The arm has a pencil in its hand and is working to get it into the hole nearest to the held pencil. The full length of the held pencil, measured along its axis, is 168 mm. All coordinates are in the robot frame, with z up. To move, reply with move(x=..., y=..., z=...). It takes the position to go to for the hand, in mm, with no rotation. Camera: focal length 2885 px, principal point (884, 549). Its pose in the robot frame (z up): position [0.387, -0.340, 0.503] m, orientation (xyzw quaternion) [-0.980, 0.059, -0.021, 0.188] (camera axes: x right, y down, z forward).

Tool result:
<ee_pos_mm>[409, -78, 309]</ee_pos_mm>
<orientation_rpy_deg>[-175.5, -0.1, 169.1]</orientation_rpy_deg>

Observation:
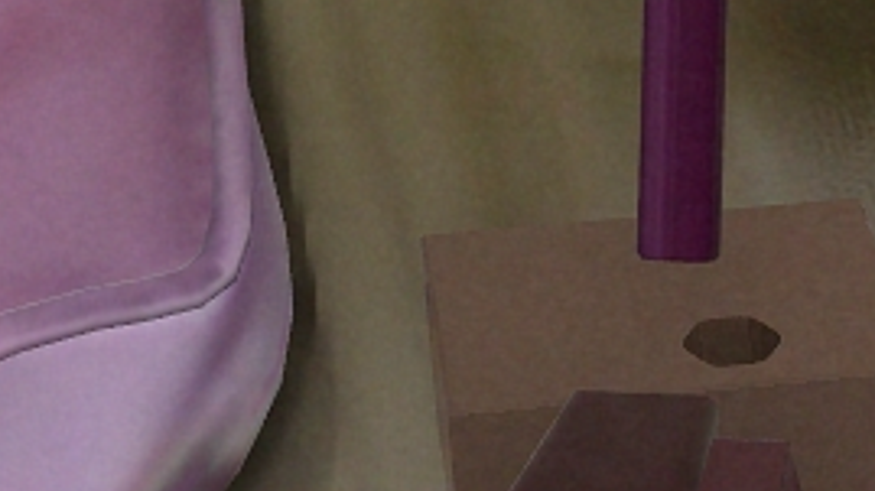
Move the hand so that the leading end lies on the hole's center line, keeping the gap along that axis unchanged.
move(x=414, y=-72, z=305)

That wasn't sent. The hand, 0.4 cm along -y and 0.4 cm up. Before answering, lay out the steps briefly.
Now at [409, -78, 309]
Move by [0, -4, 4]
x: 409 + 0 = 409
y: -78 - 4 = -82
z: 309 + 4 = 313
Answer: move(x=409, y=-82, z=313)

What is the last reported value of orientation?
[-175.5, -0.1, 169.1]
